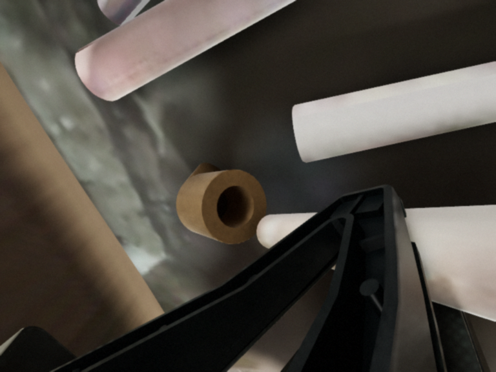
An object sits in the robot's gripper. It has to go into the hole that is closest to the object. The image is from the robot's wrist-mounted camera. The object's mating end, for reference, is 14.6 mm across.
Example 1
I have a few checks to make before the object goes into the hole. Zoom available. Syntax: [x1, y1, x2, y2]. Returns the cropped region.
[170, 160, 310, 300]
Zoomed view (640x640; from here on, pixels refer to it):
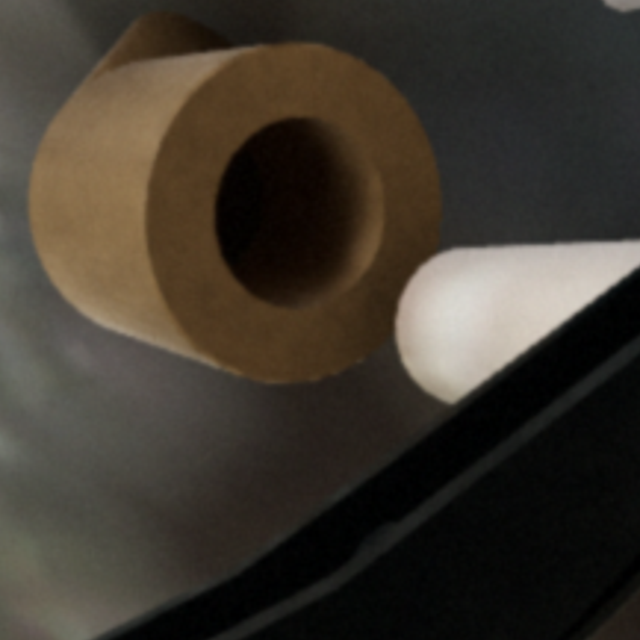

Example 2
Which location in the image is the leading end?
(461, 324)

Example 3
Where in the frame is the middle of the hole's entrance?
(302, 212)

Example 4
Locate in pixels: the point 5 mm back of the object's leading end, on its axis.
(490, 328)

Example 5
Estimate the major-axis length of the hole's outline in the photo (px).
194 px

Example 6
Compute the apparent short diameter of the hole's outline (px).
170 px

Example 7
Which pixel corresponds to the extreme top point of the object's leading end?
(471, 248)

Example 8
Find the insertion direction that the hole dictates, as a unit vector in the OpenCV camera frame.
[-0.51, 0.01, 0.86]

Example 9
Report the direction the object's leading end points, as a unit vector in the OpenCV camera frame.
[-0.41, 0.08, 0.91]

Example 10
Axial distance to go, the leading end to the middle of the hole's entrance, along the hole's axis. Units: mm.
9.8 mm

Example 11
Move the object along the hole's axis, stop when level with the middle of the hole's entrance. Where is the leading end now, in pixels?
(399, 311)

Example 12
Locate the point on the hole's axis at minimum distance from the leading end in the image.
(359, 218)

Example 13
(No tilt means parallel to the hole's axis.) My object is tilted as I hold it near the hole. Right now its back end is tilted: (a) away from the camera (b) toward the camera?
b

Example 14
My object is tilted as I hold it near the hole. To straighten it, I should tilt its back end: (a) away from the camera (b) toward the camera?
a

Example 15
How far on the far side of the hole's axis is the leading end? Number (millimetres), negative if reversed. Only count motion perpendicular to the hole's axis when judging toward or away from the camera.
11.7

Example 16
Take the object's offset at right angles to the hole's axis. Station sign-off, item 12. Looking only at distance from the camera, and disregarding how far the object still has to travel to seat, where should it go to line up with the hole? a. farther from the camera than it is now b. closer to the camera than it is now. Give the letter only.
b
